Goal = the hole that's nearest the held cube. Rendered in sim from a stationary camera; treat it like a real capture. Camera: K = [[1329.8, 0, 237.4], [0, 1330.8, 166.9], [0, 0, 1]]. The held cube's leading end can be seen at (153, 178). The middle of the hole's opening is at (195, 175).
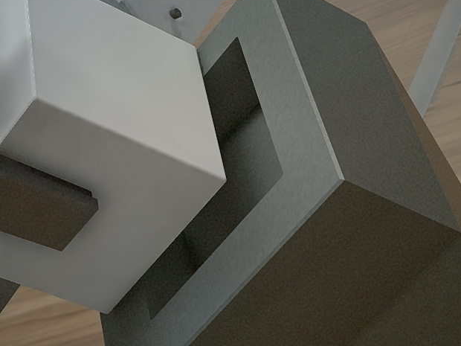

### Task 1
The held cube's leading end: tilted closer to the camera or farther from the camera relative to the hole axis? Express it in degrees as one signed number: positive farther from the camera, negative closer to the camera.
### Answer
-1
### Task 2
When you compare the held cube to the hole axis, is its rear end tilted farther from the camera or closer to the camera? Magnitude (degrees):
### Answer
farther, 1°
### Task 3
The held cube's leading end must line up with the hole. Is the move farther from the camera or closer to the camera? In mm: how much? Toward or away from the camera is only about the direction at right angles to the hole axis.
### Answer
closer, 22.2 mm
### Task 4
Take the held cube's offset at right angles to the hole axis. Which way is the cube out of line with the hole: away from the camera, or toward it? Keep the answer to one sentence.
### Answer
It is out of line away from the camera.
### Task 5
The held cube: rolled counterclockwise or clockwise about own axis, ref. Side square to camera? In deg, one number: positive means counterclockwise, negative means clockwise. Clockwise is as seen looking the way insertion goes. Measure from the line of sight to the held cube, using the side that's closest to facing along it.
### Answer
-35
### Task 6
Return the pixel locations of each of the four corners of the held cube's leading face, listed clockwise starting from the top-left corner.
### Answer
(196, 46), (228, 180), (107, 316), (90, 176)
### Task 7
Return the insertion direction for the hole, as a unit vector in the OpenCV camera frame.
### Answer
[0.78, 0.34, 0.52]
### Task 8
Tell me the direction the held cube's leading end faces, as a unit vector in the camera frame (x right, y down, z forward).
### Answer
[0.79, 0.35, 0.50]
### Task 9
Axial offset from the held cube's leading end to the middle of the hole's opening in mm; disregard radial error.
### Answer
1.2 mm
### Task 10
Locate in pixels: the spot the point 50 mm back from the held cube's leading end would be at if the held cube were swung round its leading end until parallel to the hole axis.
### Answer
(17, 122)
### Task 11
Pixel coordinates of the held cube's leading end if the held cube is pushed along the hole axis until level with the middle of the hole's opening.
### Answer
(156, 179)
